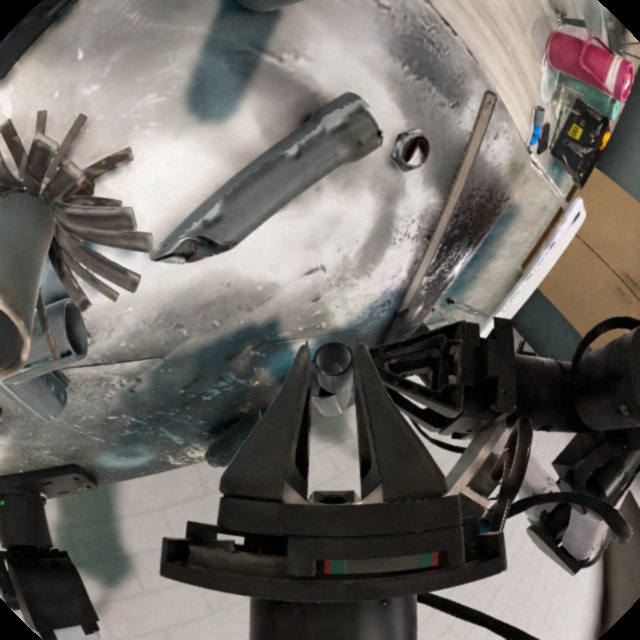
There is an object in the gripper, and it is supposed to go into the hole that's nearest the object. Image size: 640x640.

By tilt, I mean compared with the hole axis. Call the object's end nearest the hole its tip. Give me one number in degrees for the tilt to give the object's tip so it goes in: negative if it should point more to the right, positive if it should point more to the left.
-4°
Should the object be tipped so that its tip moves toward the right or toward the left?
Its tip should move toward the right.
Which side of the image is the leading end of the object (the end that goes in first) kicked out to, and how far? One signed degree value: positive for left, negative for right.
4°
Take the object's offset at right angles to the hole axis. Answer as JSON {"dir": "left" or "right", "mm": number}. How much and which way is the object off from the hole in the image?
{"dir": "right", "mm": 6.4}
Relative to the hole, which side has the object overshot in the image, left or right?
Right
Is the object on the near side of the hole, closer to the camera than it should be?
Yes
